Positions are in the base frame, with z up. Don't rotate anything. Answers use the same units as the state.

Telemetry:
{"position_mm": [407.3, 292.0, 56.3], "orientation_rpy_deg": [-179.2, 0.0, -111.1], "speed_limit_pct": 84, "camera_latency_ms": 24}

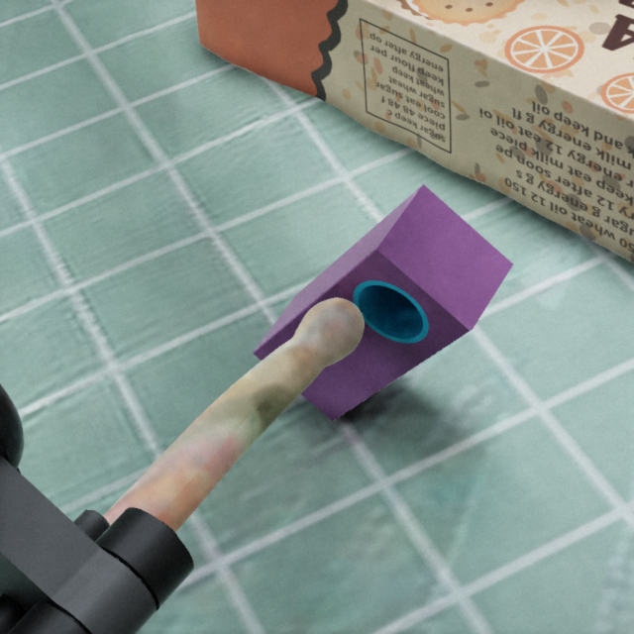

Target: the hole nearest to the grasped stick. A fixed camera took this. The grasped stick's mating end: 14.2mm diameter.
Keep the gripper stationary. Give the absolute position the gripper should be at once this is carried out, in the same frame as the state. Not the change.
[407.3, 292.0, 56.3]
